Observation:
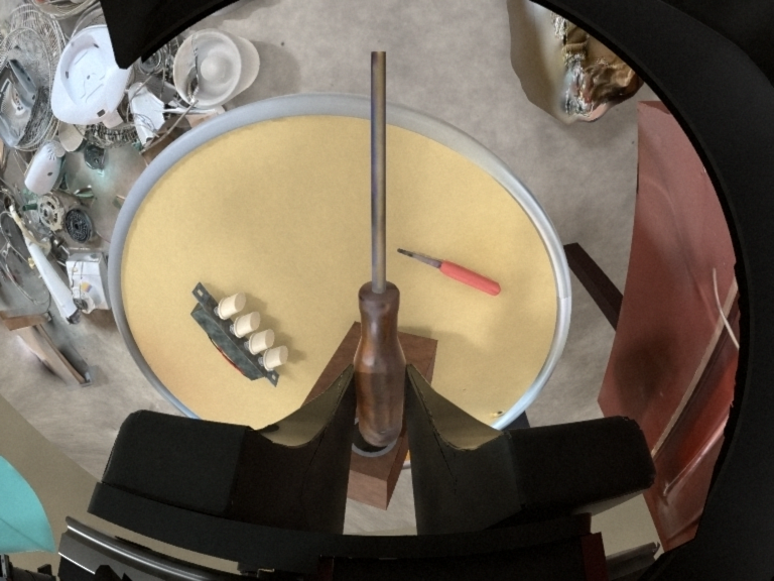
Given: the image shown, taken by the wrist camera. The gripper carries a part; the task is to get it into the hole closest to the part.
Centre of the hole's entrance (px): (371, 434)
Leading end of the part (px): (380, 432)
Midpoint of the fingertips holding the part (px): (380, 361)
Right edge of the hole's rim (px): (392, 433)
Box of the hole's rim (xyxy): [350, 417, 392, 452]
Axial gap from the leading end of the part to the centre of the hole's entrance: 4.9 mm
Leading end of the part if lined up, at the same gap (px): (371, 429)
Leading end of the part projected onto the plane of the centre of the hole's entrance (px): (380, 437)
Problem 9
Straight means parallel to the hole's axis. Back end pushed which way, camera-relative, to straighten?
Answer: Toward the camera.
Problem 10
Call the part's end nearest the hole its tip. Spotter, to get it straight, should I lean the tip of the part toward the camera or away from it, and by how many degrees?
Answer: Away from the camera, 2°
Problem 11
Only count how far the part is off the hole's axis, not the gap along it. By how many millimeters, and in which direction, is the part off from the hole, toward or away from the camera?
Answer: 2.1 mm toward the camera
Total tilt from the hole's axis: 2°
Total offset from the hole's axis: 5.0 mm
